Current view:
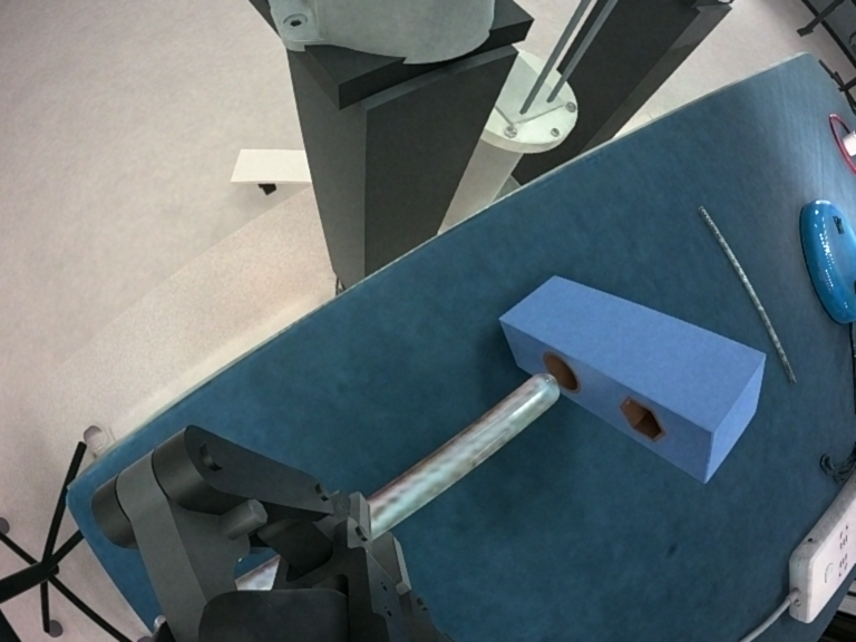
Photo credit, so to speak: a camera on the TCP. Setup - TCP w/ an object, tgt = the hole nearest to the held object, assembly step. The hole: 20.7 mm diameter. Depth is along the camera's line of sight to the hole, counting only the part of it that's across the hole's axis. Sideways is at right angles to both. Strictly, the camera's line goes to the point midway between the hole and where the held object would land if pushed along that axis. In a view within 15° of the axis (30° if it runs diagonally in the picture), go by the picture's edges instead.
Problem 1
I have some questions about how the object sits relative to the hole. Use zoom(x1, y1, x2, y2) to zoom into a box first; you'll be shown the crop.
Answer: zoom(470, 310, 650, 490)
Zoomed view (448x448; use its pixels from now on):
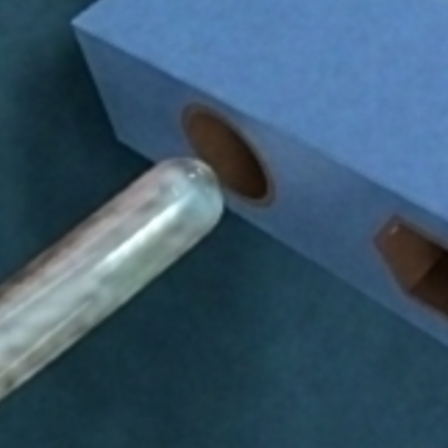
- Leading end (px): [210, 175]
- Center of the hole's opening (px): [227, 156]
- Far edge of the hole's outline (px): [211, 170]
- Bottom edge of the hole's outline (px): [263, 198]
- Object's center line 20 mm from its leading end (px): [129, 241]
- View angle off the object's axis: 64°
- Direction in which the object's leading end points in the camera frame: [0.80, -0.52, 0.29]
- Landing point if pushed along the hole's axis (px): [234, 154]
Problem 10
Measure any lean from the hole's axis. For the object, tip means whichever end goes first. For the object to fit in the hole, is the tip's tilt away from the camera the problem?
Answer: Yes
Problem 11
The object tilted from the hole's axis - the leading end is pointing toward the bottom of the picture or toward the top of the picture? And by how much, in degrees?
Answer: Down, 1°
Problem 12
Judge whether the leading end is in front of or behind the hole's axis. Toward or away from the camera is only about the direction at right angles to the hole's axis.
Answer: In front
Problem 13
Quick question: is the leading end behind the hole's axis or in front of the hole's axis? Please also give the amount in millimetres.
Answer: In front, 3.0 mm
